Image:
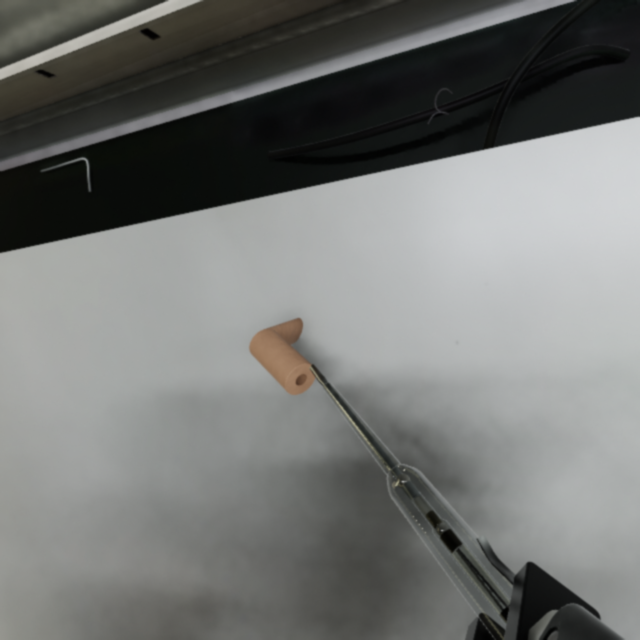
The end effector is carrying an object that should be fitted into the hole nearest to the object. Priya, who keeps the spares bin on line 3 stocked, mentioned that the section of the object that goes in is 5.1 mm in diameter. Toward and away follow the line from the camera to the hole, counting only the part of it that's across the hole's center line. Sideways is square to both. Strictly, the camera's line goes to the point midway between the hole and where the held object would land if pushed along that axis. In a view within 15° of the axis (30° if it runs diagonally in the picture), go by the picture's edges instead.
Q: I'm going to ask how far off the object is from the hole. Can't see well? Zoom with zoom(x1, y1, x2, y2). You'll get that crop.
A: zoom(280, 320, 380, 420)
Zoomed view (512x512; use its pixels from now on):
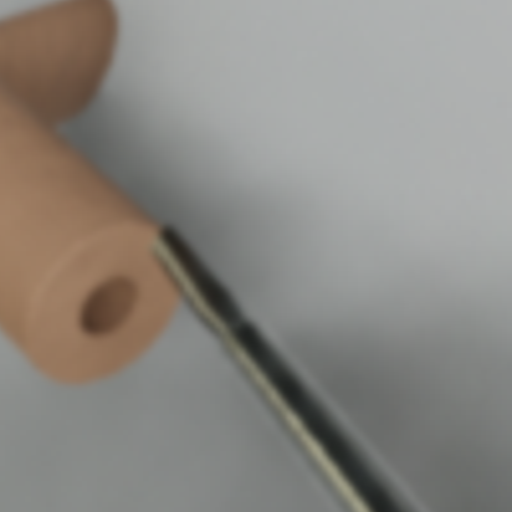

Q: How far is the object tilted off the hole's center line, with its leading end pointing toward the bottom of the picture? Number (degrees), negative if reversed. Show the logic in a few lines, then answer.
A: Leading end at (159, 236)
20 mm back along its center line: (282, 389)
If it were straight, that would be at (296, 363)
The difference has a component of 28.4 px toward the bottom of the picture
At about 12.28 px/mm, that's 28.4 / 12.28 = 2.3 mm
Its back end leans asin(2.3 / 20) = 7° that way, so its leading end points toward the top of the picture
Answer: -7

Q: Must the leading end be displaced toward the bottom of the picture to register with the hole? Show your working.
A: Leading end at (159, 236), hole at (108, 306)
Gap along the axis ≈ 2.5 mm
Pushed straight in, it lands at (143, 221)
Its miss has a component of 84.9 px toward the top of the picture
Scale that way ≈ 11.38 px/mm
Offset = 84.9 / 11.38 = 7.5 mm
Answer: Yes

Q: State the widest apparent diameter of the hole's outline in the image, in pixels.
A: 69 px

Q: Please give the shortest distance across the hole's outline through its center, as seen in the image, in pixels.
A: 44 px

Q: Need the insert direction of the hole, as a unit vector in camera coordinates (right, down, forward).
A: [-0.57, -0.45, 0.68]

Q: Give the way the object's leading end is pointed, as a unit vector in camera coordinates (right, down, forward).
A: [-0.52, -0.56, 0.65]
